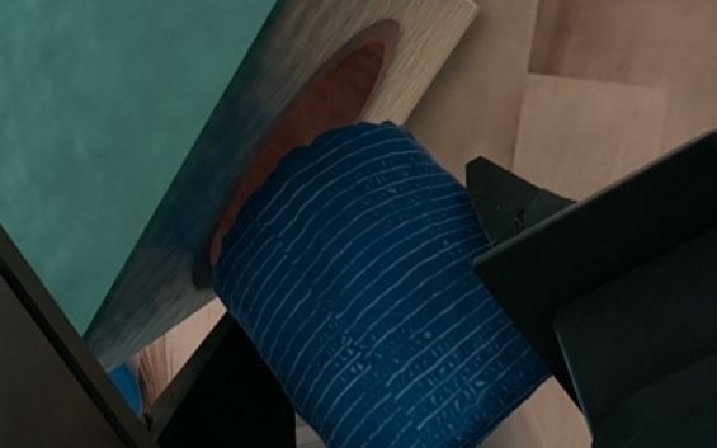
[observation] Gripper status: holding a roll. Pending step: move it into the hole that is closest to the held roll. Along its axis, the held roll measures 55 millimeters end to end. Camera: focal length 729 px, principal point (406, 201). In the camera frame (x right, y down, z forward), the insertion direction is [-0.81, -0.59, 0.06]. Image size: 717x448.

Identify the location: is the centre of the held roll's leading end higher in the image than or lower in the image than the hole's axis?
lower
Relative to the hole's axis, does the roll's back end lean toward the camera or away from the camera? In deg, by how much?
15° toward
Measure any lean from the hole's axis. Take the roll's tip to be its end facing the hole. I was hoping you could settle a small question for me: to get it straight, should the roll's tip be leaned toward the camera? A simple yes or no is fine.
Yes
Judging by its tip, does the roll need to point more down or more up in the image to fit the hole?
down
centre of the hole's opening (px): (301, 157)
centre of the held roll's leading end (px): (310, 201)
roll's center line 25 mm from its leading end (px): (386, 298)
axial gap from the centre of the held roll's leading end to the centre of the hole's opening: 6.5 mm
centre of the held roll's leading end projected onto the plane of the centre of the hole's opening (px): (283, 182)
